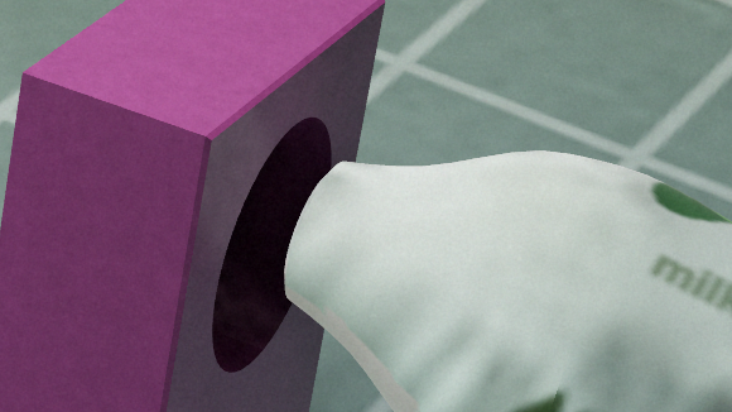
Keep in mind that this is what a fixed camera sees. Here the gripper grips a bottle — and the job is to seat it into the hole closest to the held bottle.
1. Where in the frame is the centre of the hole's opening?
(273, 245)
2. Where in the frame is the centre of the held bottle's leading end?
(311, 228)
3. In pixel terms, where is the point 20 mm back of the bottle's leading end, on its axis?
(471, 293)
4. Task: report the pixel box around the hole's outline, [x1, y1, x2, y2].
[212, 117, 331, 372]
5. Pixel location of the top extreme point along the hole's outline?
(318, 118)
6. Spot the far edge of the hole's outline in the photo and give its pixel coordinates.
(310, 258)
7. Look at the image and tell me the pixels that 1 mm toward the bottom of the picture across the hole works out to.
8.6
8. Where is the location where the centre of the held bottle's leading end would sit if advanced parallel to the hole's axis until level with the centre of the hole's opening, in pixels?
(263, 211)
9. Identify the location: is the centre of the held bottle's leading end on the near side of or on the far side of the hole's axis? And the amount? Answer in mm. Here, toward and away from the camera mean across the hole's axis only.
8 mm to the near side
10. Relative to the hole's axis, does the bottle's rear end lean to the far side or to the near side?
far side
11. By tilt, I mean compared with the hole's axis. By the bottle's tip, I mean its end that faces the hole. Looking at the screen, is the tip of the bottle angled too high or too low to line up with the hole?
Too high
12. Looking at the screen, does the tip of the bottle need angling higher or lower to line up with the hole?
Lower
